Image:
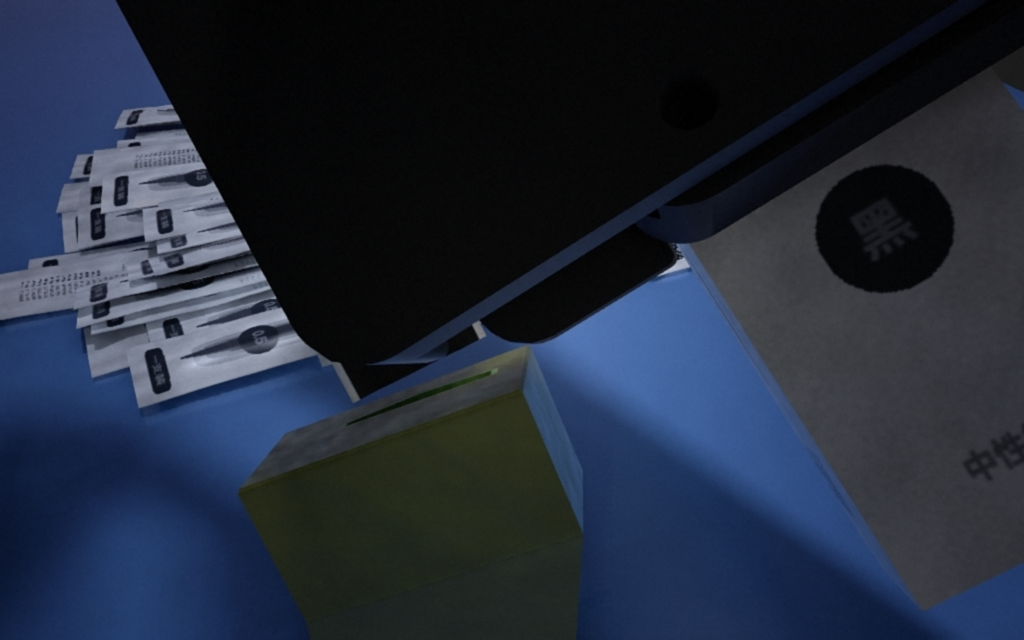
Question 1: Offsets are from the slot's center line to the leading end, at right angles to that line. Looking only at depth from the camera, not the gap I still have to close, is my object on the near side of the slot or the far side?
It's on the near side.

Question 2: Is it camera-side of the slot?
Yes.

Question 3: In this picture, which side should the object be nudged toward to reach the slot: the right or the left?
It should be nudged toward the left.

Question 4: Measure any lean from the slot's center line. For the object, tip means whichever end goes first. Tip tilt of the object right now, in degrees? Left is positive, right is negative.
-3°

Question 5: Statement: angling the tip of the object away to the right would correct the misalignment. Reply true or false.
false
